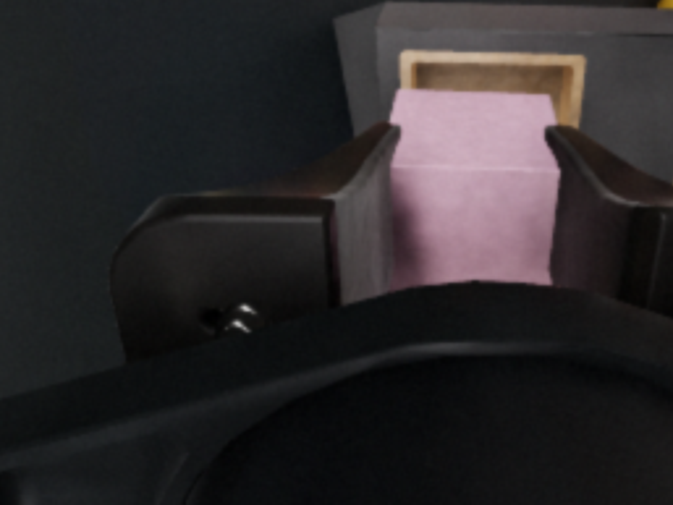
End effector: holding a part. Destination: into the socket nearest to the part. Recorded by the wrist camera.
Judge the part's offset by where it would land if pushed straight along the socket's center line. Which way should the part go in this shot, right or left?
It should go right.
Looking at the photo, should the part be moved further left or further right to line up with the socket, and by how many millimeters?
Further right, 4.7 mm
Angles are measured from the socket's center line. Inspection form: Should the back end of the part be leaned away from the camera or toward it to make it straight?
The back end should be leaned 4° toward the camera.
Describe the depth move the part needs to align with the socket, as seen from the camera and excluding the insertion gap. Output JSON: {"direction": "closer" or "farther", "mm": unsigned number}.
{"direction": "closer", "mm": 1.4}
